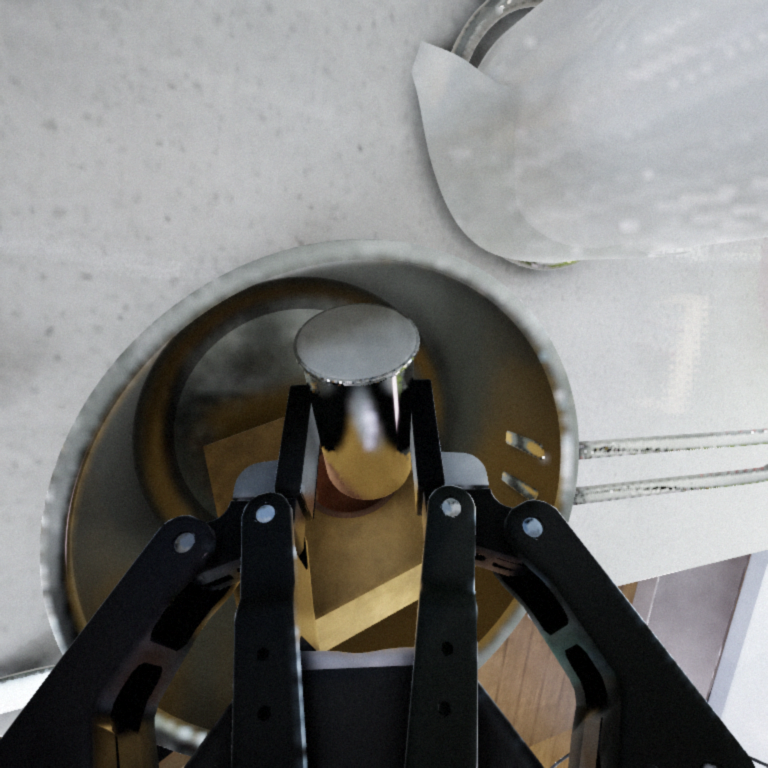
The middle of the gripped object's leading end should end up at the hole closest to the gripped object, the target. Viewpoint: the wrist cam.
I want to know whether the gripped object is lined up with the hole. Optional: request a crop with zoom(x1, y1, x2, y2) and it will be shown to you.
zoom(210, 280, 540, 610)
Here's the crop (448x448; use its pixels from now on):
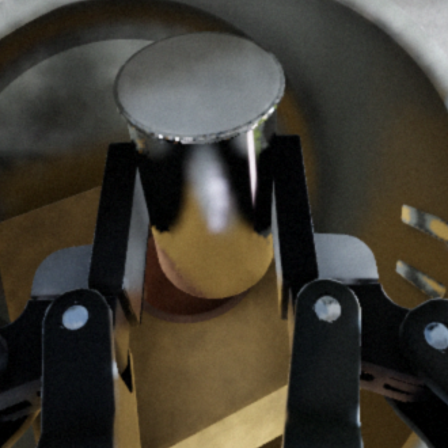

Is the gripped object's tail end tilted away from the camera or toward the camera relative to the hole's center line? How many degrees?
Toward, 4°

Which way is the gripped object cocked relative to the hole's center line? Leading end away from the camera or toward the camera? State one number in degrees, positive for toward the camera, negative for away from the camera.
-4

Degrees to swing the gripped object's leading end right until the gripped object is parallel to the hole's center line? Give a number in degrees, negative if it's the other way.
1
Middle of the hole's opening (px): (191, 263)
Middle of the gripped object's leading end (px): (216, 248)
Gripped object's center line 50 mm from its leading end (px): (202, 115)
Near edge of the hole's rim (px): (198, 314)
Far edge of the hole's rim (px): (186, 220)
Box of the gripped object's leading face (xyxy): [159, 203, 273, 300]
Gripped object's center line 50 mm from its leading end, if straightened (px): (198, 105)
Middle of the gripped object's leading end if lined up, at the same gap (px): (189, 252)
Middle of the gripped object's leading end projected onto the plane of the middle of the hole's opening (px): (217, 259)
